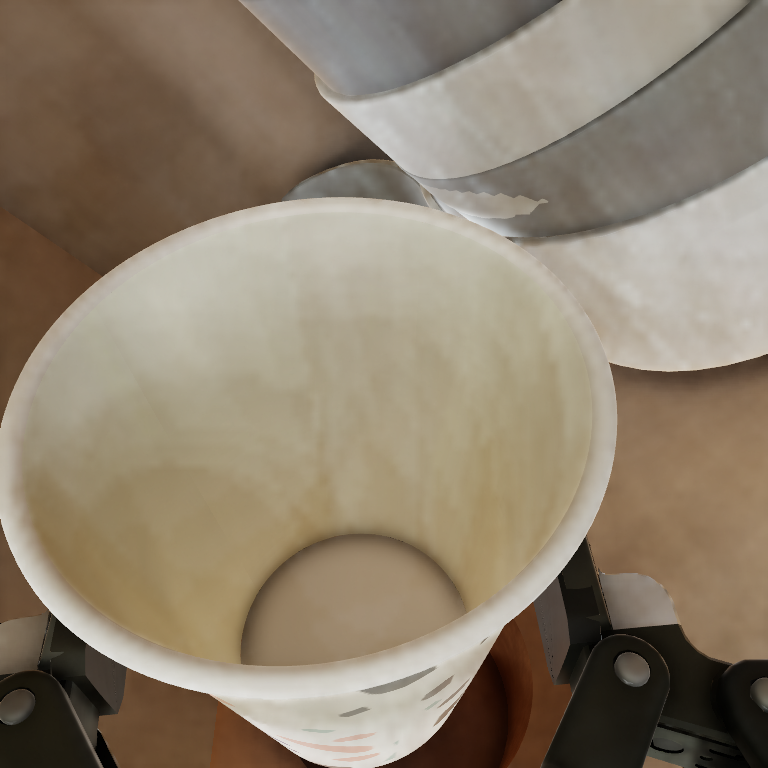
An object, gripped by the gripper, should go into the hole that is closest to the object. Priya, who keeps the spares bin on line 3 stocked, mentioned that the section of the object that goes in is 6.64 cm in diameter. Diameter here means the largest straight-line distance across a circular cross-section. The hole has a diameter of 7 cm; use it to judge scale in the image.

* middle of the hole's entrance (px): (405,668)
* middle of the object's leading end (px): (356,645)
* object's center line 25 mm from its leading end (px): (350,608)
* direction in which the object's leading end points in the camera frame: [0.03, 0.64, 0.76]
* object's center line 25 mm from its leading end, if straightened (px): (362,607)
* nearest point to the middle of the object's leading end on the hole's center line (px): (408,660)
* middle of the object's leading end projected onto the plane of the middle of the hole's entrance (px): (355,653)
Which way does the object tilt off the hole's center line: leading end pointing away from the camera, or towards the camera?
away
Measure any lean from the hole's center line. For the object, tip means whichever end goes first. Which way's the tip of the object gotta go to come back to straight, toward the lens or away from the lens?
Toward
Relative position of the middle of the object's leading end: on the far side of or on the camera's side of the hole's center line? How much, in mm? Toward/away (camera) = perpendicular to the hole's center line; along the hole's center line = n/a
0.5 mm to the far side
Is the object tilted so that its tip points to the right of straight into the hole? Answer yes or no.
yes
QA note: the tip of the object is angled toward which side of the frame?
Right
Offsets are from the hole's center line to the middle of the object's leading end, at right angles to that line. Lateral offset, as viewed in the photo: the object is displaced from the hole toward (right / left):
Left
